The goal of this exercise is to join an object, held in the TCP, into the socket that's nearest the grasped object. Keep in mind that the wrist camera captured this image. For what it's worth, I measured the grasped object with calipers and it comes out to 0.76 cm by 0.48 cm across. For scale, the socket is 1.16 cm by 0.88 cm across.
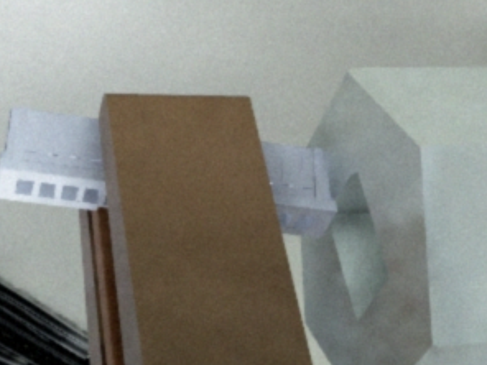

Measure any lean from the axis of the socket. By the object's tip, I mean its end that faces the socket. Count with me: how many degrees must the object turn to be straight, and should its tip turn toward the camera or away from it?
7 degrees, away from the camera.
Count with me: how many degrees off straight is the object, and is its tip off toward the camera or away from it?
7 degrees, toward the camera.
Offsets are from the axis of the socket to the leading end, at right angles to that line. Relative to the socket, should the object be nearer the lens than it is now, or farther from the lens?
Nearer
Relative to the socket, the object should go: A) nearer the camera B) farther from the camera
A
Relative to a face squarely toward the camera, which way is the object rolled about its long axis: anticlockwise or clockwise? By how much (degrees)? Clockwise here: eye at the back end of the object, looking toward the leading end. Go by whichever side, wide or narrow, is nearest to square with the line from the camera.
Anticlockwise, 36°
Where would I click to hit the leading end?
(328, 192)
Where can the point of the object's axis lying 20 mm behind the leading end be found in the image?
(122, 165)
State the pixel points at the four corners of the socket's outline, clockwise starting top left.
(356, 165), (389, 277), (356, 322), (326, 214)
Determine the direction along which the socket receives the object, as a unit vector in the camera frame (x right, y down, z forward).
[0.94, -0.01, 0.35]
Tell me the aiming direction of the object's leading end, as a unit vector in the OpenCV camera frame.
[0.97, 0.14, 0.21]
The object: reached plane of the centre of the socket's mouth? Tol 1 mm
Yes
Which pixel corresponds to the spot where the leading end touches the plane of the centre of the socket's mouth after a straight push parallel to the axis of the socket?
(332, 192)
